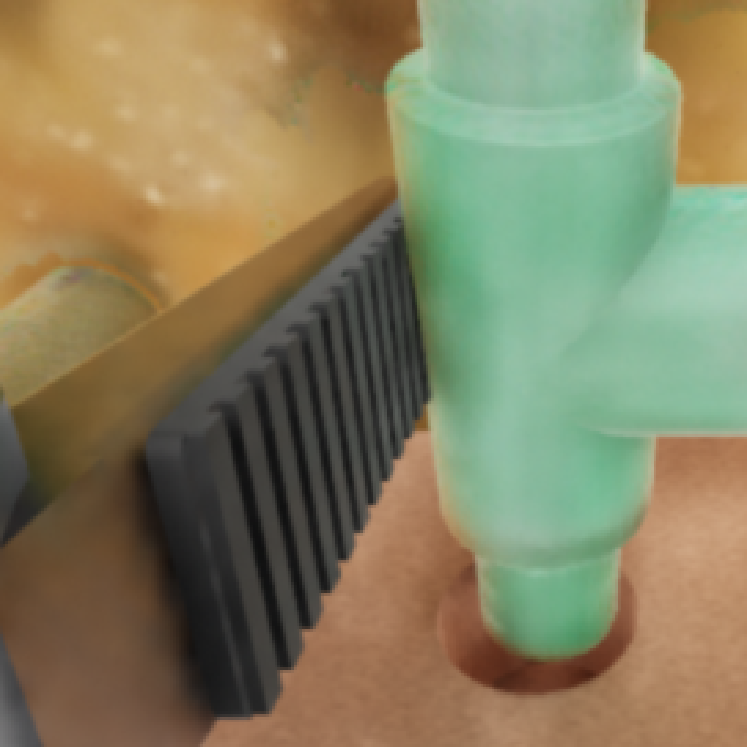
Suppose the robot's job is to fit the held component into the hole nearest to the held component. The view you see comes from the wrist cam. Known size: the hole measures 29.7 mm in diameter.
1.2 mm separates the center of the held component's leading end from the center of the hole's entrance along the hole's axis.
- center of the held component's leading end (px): [549, 606]
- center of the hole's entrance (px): [538, 611]
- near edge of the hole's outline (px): [543, 694]
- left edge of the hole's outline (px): [436, 619]
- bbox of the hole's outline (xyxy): [436, 542, 638, 694]
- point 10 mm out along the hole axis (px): [535, 562]
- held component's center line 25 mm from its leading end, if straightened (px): [542, 475]
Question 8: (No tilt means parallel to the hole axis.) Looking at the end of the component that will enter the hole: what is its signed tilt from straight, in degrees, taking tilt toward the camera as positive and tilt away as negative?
-6°
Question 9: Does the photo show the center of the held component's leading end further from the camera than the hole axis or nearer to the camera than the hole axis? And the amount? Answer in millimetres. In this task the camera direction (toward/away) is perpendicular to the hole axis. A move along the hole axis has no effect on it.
0.3 mm nearer
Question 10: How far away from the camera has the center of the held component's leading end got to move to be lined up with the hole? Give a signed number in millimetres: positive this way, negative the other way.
0.3
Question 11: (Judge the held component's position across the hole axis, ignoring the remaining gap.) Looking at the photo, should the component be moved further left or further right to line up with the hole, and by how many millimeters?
Further left, 1.6 mm
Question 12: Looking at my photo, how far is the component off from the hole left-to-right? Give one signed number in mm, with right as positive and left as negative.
+1.6 mm
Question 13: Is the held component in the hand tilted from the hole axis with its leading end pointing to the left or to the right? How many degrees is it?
0 deg
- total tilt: 6 deg
